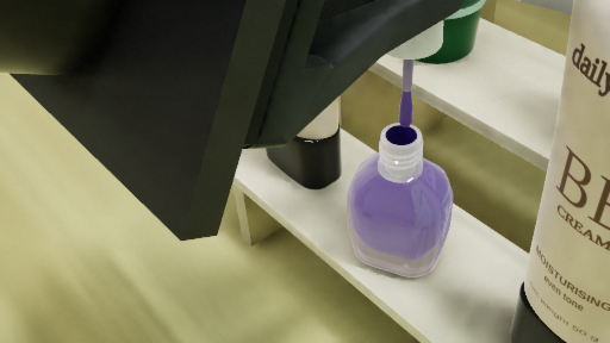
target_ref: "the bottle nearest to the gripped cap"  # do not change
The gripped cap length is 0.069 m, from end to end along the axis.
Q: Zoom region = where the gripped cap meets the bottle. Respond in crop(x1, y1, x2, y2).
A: crop(330, 40, 470, 180)
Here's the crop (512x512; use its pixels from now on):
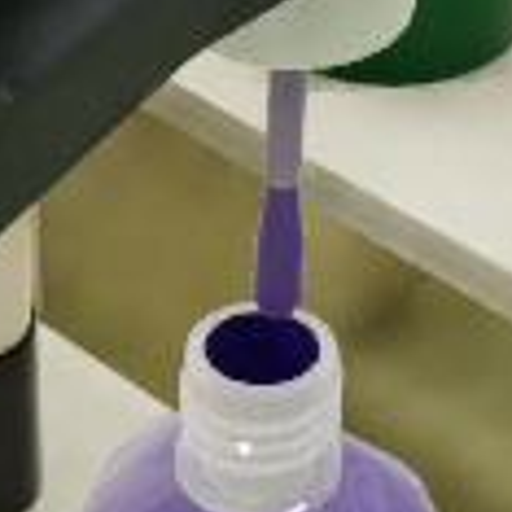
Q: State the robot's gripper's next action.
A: It's lined up and straight, so guide it straight in.
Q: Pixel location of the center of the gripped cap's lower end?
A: (276, 308)
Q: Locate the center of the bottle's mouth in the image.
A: (261, 346)
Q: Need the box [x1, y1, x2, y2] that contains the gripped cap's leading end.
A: [251, 293, 302, 324]
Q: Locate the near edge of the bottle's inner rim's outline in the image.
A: (260, 383)
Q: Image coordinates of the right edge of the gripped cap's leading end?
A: (302, 309)
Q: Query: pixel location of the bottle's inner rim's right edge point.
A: (319, 348)
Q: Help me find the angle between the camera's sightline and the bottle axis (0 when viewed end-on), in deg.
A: 50°
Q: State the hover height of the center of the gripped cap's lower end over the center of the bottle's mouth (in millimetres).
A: 2.8 mm
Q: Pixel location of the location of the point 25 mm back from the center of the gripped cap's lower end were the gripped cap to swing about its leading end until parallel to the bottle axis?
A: (286, 41)
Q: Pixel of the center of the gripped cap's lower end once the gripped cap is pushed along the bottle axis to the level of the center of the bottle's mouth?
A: (275, 335)
